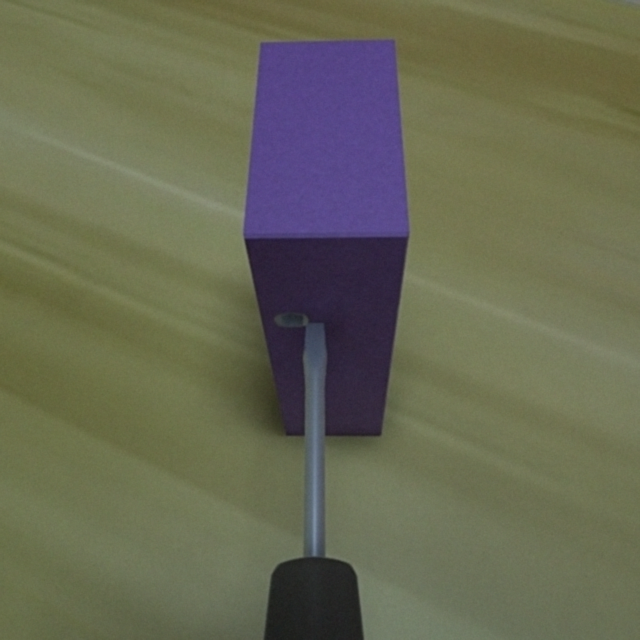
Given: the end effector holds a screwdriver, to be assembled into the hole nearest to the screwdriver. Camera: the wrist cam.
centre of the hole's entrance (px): [291, 320]
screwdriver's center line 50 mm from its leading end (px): [314, 597]
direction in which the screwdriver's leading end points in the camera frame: [0.00, -0.80, 0.60]
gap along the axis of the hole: 2.3 mm
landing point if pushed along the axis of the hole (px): [315, 313]
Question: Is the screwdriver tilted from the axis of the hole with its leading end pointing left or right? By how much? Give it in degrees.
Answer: 0°
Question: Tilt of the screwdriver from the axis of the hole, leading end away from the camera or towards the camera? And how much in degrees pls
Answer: away, 6°
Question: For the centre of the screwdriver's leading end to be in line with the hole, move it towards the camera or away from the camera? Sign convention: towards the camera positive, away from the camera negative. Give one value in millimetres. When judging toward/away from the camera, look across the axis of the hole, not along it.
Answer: -2.7
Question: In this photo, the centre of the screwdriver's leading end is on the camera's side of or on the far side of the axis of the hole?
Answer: camera's side
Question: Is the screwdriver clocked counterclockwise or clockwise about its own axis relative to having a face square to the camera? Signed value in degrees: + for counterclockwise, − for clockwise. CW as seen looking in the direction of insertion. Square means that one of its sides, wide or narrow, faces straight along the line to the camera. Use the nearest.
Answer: 3
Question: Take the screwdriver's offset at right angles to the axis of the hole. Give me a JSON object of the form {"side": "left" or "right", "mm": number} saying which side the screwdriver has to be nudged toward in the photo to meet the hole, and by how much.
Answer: {"side": "left", "mm": 4.7}
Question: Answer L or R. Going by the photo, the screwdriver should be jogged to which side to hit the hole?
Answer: L
